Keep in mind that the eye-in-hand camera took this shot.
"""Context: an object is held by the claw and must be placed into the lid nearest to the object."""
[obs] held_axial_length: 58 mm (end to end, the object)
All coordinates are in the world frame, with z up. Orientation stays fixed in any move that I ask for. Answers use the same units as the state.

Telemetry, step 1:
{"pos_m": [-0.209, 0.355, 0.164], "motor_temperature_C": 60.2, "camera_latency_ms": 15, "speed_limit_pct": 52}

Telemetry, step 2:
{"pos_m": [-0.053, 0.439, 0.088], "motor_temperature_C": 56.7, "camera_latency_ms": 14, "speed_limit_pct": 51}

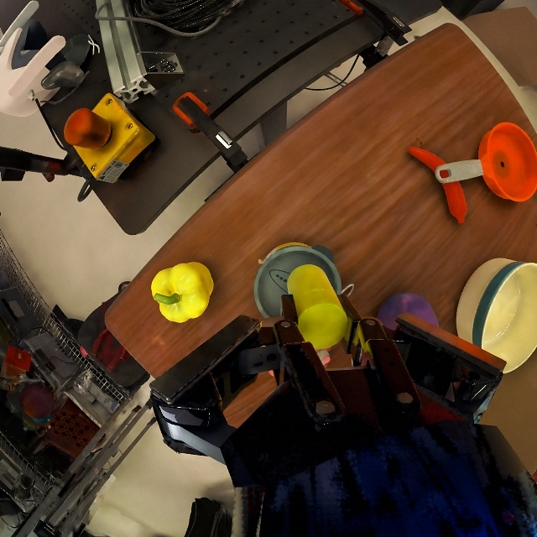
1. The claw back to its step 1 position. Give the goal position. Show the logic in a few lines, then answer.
Now at [-0.053, 0.439, 0.088]
Move by [-0.156, -0.084, 0.076]
x: -0.053 - 0.156 = -0.209
y: 0.439 - 0.084 = 0.355
z: 0.088 + 0.076 = 0.164
=> [-0.209, 0.355, 0.164]
